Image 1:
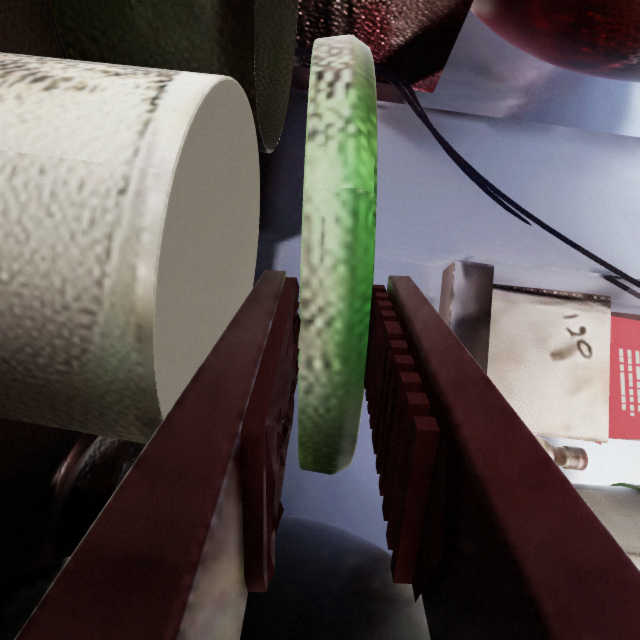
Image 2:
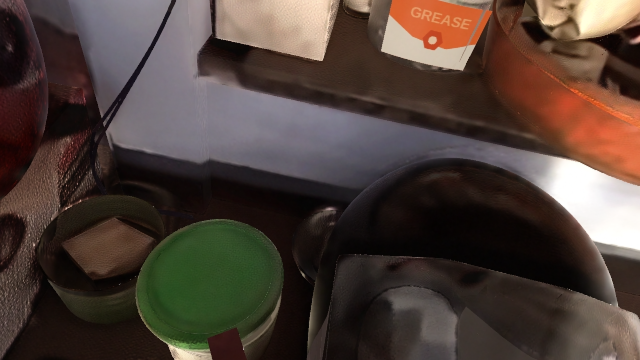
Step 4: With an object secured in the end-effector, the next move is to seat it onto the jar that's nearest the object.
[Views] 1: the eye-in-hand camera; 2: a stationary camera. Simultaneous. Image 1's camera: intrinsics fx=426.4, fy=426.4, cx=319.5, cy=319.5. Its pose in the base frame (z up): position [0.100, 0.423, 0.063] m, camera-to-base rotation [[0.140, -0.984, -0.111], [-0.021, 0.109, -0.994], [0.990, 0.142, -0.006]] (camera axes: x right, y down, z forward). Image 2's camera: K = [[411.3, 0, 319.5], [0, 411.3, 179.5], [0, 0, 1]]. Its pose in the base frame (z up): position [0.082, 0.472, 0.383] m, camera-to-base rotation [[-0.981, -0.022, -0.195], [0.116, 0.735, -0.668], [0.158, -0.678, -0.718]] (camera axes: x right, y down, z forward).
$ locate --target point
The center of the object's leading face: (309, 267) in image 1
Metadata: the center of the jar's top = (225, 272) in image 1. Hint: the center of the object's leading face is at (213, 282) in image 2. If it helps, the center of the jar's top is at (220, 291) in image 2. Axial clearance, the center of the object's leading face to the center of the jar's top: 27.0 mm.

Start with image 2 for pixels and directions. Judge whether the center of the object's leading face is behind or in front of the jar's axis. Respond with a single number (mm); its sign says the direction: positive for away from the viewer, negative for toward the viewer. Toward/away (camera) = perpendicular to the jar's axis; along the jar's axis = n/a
-4.4
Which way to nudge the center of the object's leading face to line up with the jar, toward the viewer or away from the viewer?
Away
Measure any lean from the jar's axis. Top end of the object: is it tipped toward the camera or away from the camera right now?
away
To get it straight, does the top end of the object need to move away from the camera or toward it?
Toward
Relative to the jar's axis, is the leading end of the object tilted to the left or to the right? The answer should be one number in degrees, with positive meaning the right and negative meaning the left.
5.8
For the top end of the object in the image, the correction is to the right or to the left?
right
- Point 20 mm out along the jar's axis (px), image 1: (286, 281)
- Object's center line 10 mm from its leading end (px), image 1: (341, 268)
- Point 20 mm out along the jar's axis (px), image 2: (220, 280)
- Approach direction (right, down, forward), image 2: [-0.16, 0.68, 0.72]
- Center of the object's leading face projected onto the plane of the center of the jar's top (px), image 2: (214, 297)
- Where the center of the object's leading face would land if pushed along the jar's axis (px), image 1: (223, 254)
